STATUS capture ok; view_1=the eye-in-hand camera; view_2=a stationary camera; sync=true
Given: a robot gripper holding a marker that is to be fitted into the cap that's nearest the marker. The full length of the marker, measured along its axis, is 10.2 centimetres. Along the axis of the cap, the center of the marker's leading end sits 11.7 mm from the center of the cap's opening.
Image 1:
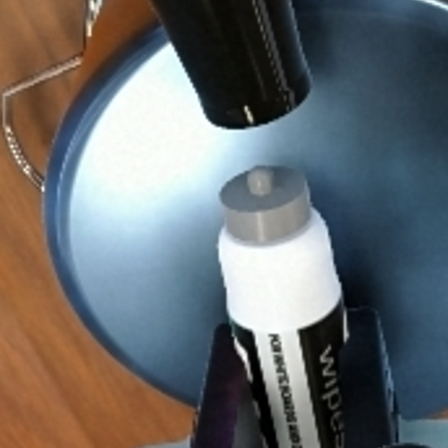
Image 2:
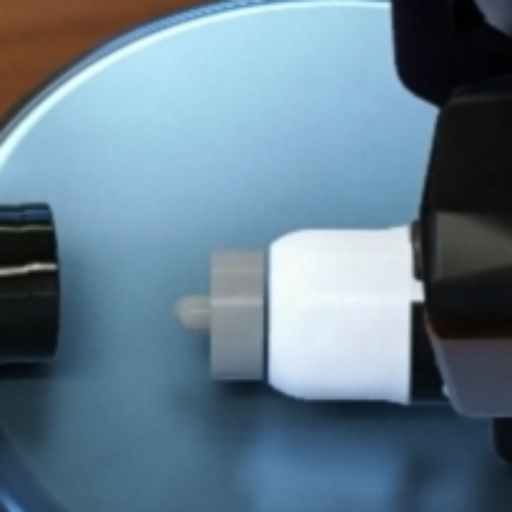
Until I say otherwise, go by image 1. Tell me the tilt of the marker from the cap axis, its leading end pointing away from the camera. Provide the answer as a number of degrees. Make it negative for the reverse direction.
4
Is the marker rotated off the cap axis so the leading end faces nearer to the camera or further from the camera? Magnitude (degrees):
4° further
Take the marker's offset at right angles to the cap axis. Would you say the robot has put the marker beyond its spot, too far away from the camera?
Yes
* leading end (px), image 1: (258, 166)
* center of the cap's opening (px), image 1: (258, 97)
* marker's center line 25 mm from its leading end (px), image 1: (286, 307)
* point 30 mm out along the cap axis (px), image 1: (317, 261)
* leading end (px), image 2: (173, 314)
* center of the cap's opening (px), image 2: (50, 281)
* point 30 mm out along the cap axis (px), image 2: (355, 271)
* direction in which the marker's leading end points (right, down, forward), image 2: [-1.00, 0.00, 0.08]
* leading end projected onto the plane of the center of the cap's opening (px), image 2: (53, 318)
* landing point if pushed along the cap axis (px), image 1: (233, 99)
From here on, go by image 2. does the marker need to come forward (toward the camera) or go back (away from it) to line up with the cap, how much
back, 1 mm
